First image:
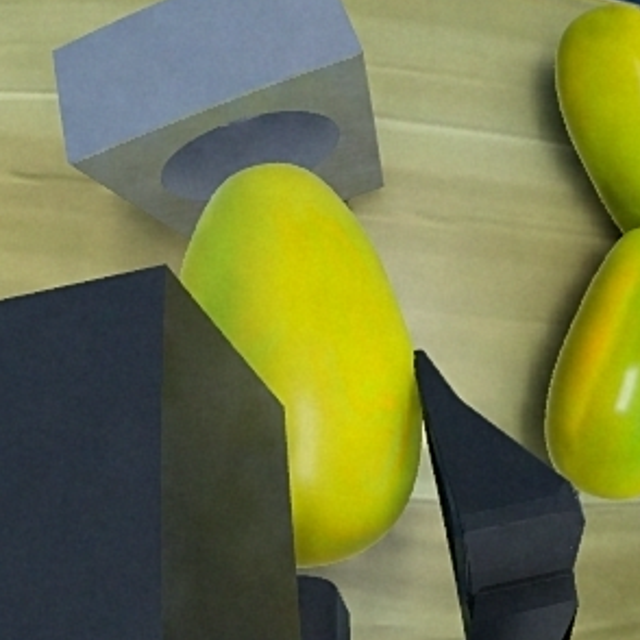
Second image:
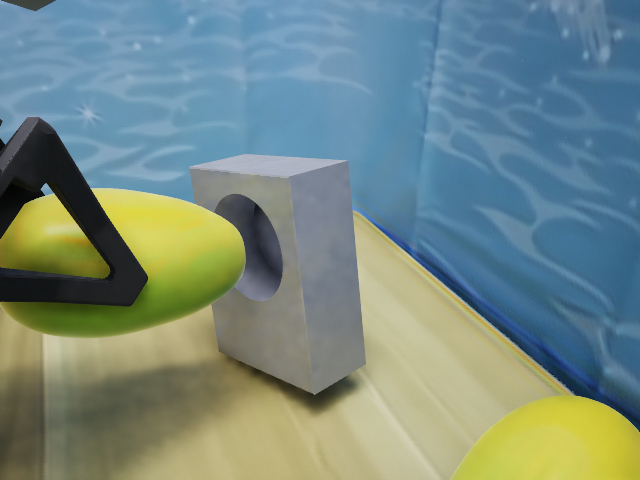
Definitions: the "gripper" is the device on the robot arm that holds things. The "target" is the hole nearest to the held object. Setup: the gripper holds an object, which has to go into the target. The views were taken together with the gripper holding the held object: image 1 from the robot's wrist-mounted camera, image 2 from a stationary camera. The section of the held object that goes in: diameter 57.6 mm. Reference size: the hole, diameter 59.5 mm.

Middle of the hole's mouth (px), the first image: (251, 160)
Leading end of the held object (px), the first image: (268, 185)
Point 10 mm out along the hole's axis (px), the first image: (259, 188)
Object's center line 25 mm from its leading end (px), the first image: (277, 256)
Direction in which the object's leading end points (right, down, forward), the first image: [-0.10, -0.88, 0.46]
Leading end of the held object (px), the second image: (233, 255)
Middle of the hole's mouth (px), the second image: (245, 248)
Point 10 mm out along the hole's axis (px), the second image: (230, 253)
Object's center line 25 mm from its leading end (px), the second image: (189, 257)
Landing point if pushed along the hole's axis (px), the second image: (248, 249)
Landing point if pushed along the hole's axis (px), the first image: (259, 158)
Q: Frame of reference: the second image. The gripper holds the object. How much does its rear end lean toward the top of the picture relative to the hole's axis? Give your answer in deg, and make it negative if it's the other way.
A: +14
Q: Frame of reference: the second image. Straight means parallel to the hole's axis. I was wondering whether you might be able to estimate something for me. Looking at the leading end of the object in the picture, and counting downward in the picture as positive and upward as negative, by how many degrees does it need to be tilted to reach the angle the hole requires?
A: -14°
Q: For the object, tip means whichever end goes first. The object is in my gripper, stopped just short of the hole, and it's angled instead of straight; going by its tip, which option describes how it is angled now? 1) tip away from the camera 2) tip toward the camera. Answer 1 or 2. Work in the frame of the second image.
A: 2
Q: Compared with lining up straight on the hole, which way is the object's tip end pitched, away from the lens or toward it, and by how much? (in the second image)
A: Toward the lens, 2°
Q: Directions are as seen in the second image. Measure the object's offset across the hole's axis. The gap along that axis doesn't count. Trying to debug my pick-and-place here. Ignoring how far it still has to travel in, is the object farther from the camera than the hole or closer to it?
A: Closer
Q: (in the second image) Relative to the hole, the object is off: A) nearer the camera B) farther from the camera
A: A
